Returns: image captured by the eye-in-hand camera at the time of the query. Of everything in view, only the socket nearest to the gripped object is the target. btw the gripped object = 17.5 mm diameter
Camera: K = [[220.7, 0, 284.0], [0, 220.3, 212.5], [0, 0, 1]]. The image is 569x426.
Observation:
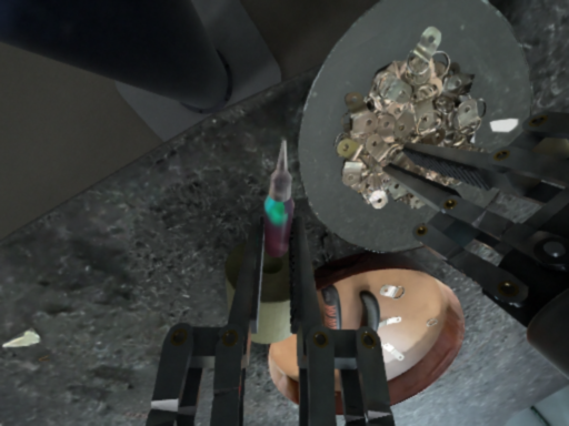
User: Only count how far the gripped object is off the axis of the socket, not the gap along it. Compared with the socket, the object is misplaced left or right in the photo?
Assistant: Right
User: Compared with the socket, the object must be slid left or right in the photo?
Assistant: Left
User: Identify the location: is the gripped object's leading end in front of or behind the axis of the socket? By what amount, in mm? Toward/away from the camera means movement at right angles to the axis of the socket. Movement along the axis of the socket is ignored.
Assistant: behind, 1.9 mm
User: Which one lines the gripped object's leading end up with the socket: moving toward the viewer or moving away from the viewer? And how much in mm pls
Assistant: toward, 1.9 mm
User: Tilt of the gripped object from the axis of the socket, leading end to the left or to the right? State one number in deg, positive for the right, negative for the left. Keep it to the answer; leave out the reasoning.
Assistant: 0
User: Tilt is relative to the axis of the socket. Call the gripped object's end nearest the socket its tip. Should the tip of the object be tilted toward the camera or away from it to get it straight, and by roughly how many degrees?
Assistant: Toward the camera, 13°
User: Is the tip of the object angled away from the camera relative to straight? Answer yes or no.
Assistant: yes
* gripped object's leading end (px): [275, 247]
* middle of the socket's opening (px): [270, 263]
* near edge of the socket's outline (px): [269, 273]
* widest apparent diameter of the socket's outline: 26 px
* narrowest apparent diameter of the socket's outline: 19 px
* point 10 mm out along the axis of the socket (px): [270, 254]
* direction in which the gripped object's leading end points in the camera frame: [-0.07, 0.70, 0.71]
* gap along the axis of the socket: 14.5 mm
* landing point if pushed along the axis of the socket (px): [274, 262]
